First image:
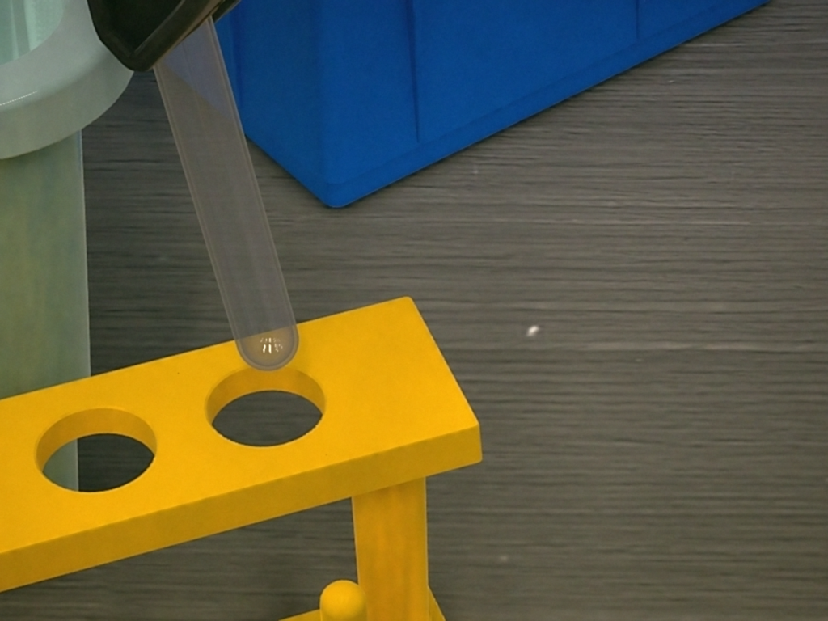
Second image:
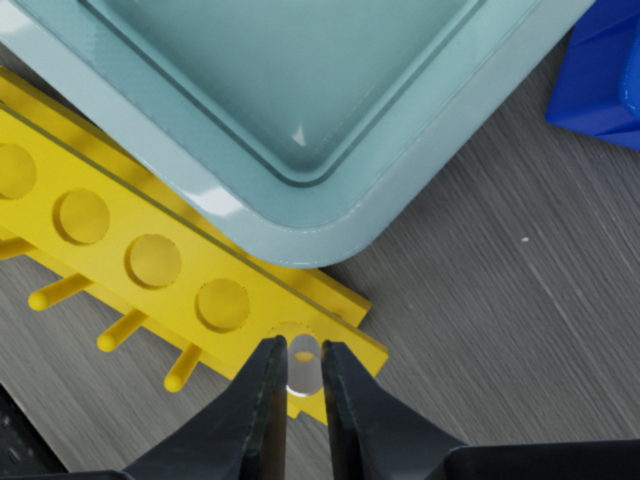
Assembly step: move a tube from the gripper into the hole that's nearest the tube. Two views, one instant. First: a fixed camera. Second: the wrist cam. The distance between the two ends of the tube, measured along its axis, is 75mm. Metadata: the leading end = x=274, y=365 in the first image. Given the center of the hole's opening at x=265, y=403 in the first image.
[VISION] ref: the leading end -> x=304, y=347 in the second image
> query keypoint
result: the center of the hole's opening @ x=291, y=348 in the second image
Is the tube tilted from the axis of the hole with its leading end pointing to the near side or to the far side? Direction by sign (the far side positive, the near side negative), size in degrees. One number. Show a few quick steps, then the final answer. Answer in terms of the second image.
Leading end at x=304, y=347
50 mm back along its center line: x=303, y=362
If it were straight, that would be at x=303, y=400
The difference has a component of 36.5 px to the near side
At about 3.22 px/mm, that's 36.5 / 3.22 = 11.3 mm
Its back end leans asin(11.3 / 50) = 13° that way, so its leading end points to the far side
Answer: 13

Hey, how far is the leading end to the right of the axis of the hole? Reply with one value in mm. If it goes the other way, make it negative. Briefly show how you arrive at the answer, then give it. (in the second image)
Leading end at x=304, y=347, hole at x=291, y=348
Gap along the axis ≈ 4.6 mm
Pushed straight in, it lands at x=304, y=344
Its miss has a component of 13.0 px right
Scale that way ≈ 2.53 px/mm
Offset = 13.0 / 2.53 = 5.1 mm
Answer: 5.1

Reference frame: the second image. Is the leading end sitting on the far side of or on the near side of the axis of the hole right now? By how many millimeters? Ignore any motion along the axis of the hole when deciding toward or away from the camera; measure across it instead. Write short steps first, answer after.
The second image: leading end at x=304, y=347, hole at x=291, y=348
The first image: leading end at x=274, y=365, hole at x=265, y=403
Let g be the gap along the axis, d the offset away from the second image's camera, and s the offset to the right in the second image
s ≈ 5.2 mm
In the second image it looks -0.8 mm out along the axis: 0.31 g + 0.95 d - 0.03 s = -0.8
In the first image it looks 6.9 mm out along the axis: 0.73 g - 0.5 d + 0.47 s = 6.9
Solving: g = 4.6 mm, d = -2.2 mm
Answer: near side, 2.2 mm
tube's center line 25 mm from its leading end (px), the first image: x=242, y=251
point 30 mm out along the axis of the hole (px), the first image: x=254, y=279
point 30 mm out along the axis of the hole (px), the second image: x=288, y=376
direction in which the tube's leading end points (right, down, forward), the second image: [-0.03, 0.11, 0.99]
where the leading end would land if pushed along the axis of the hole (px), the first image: x=276, y=383
